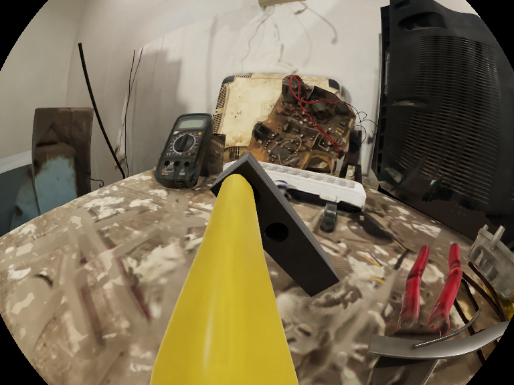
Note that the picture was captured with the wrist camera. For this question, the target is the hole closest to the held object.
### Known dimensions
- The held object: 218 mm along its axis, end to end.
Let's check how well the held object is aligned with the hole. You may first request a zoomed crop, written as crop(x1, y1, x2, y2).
crop(160, 140, 310, 290)
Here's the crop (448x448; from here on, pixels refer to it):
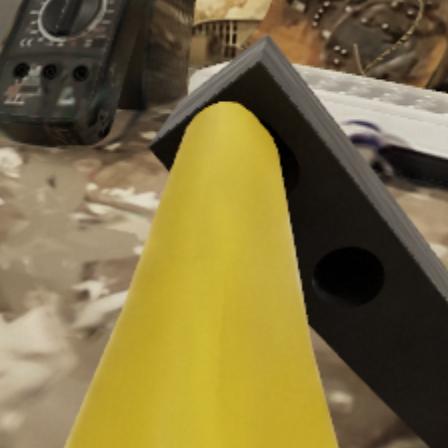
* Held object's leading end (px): [232, 142]
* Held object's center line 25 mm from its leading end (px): [226, 214]
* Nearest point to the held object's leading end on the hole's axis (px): [250, 169]
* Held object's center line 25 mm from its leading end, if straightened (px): [212, 208]
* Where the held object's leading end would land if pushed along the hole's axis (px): [233, 137]
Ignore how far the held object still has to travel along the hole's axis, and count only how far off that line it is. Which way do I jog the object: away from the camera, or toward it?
away
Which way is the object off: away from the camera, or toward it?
toward
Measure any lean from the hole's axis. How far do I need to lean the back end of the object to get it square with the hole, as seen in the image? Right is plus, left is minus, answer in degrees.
-4°
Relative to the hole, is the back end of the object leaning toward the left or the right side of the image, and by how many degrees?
Toward the right side, 4 degrees
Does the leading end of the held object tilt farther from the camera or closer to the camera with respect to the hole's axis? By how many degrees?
1 deg closer
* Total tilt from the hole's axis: 4 deg
